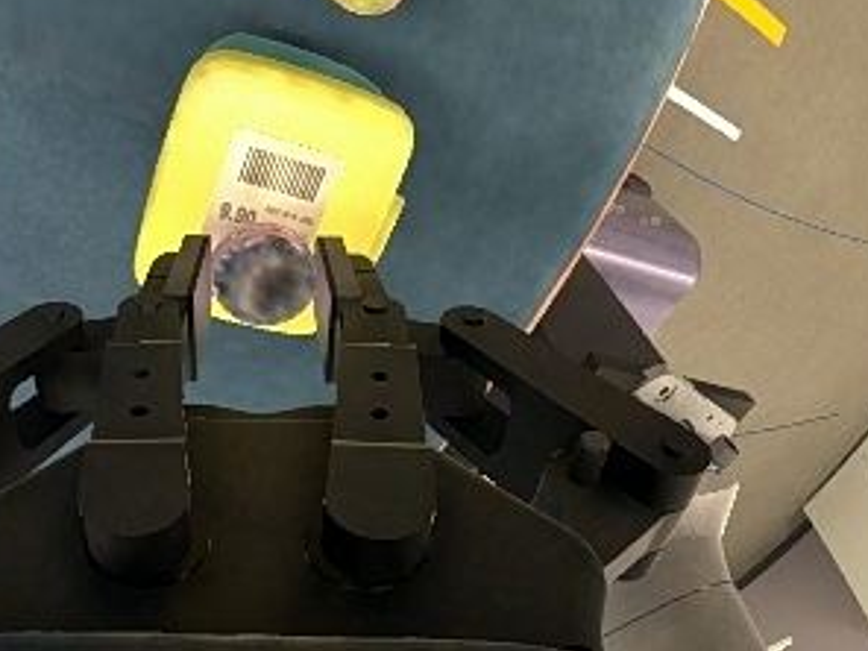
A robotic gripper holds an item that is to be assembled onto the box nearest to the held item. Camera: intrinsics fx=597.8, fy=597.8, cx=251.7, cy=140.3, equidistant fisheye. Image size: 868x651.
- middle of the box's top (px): (266, 221)
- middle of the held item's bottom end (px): (262, 268)
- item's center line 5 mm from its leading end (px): (262, 277)
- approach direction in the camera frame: [0.01, -0.38, 0.92]
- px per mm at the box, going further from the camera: 2.9
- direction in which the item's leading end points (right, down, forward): [0.03, -0.30, 0.95]
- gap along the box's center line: 23.3 mm
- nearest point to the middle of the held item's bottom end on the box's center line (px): (267, 264)
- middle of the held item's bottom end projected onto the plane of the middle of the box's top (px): (262, 224)
